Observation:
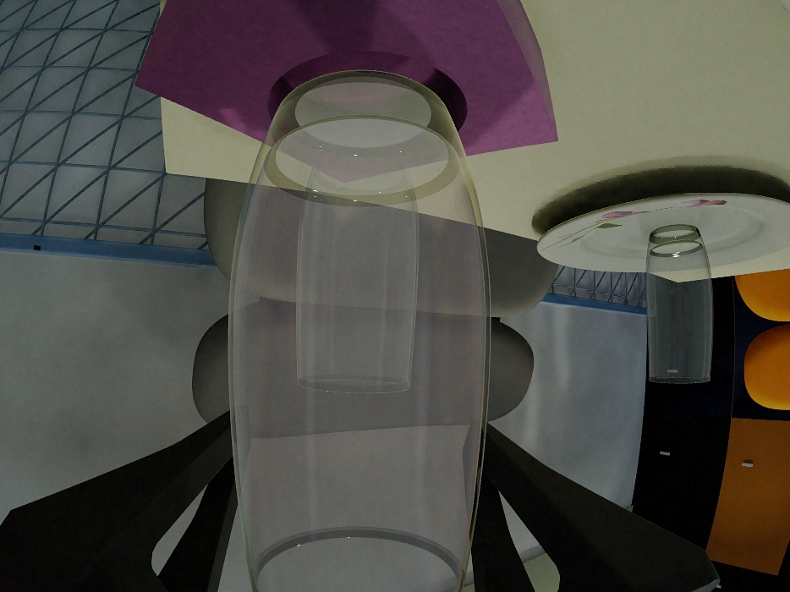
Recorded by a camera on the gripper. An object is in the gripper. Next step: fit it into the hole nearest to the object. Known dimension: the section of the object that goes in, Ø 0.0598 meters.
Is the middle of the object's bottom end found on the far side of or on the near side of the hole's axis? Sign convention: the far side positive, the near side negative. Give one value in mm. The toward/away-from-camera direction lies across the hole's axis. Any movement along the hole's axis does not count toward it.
-4
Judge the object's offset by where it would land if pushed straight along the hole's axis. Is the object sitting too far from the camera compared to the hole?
No
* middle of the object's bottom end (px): (362, 116)
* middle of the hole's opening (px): (366, 114)
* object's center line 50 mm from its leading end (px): (360, 282)
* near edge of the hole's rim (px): (370, 50)
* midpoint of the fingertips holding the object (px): (357, 431)
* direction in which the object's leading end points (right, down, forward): [0.01, -0.99, 0.10]
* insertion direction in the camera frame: [0.03, -0.99, 0.10]
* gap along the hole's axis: 3 mm
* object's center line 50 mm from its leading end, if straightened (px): (355, 282)
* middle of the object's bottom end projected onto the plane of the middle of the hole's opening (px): (363, 107)
